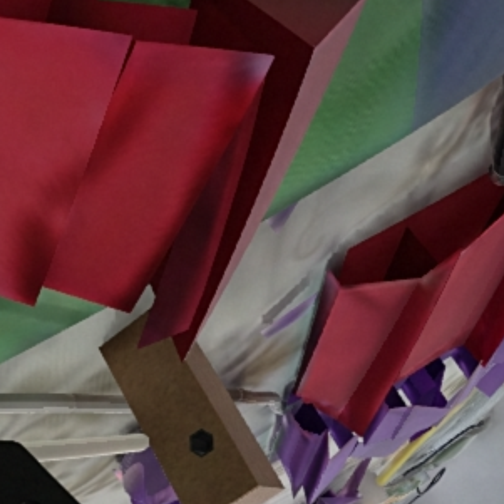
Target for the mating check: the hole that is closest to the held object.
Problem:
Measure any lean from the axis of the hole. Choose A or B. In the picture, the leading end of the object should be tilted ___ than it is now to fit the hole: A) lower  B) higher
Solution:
A
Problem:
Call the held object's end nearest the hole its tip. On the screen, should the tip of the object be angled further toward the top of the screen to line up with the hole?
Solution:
No
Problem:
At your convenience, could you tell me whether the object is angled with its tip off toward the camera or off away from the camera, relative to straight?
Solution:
Toward
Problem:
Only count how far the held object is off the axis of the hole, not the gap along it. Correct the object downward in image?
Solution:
No
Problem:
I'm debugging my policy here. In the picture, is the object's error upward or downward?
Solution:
Downward
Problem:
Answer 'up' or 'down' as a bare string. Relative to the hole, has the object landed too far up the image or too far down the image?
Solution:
down
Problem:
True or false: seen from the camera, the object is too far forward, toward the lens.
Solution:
False
